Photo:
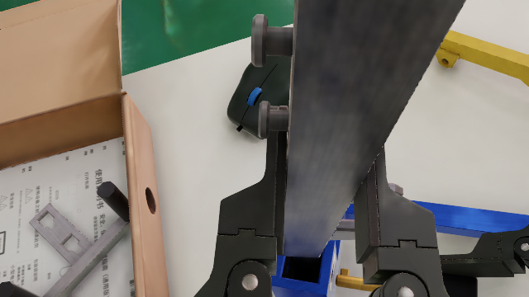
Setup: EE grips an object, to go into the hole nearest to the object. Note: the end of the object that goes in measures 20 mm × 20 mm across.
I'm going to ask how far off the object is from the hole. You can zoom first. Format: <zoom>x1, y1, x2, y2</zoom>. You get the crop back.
<zoom>220, 110, 390, 280</zoom>
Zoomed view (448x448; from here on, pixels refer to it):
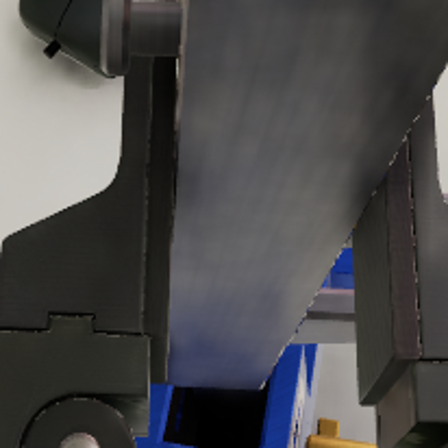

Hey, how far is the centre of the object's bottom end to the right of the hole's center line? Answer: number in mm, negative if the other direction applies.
2.5

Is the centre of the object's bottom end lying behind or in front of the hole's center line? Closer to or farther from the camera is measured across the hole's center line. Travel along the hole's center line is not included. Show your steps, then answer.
Lower end at [213, 337], hole at [217, 401]
Gap along the axis ≈ 21.9 mm
Pushed straight in, it lands at [223, 374]
Its miss has a component of 24.4 px away from the viewer
Scale that way ≈ 4.53 px/mm
Offset = 24.4 / 4.53 = 5.4 mm
Answer: behind

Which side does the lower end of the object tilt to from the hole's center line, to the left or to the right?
left

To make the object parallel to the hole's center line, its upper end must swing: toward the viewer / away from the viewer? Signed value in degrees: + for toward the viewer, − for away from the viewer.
-12

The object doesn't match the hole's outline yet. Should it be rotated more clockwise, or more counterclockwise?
It should be rotated more clockwise.

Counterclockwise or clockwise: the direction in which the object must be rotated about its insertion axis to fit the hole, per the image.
clockwise
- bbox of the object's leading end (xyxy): [161, 286, 264, 391]
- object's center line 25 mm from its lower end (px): [220, 313]
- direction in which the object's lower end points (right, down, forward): [0.02, 0.35, 0.94]
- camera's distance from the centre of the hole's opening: 28.3 cm
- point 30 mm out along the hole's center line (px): [204, 351]
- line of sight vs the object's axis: 11°
